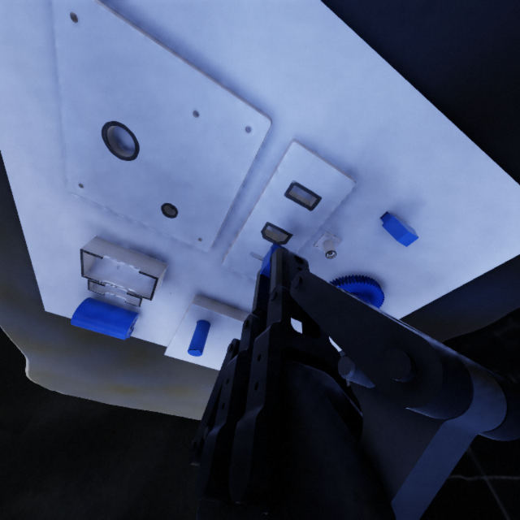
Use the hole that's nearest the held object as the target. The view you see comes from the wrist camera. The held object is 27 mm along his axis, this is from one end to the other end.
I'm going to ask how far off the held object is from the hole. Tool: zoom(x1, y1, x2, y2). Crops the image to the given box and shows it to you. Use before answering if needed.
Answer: zoom(230, 200, 330, 300)
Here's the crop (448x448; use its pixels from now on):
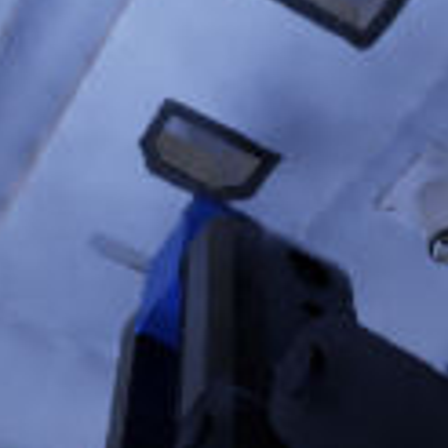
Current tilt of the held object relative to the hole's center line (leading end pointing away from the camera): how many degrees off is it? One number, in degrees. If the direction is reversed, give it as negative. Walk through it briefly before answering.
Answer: Leading end at (229, 229)
10 mm back along its center line: (226, 265)
If it were straight, that would be at (230, 268)
The difference has a component of 2.4 px nearer to the camera
At about 4.83 px/mm, that's 2.4 / 4.83 = 0.5 mm
Its rear end leans asin(0.5 / 10) = 3° that way, so its leading end points further from the camera
Answer: +3
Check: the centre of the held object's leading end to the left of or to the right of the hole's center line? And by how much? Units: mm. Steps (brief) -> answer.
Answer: Leading end at (229, 229), hole at (203, 157)
Gap along the axis ≈ 16.4 mm
Pushed straight in, it lands at (228, 173)
Its miss has a component of 25.1 px to the right
Scale that way ≈ 5.62 px/mm
Offset = 25.1 / 5.62 = 4.5 mm
Answer: 4.5 mm right
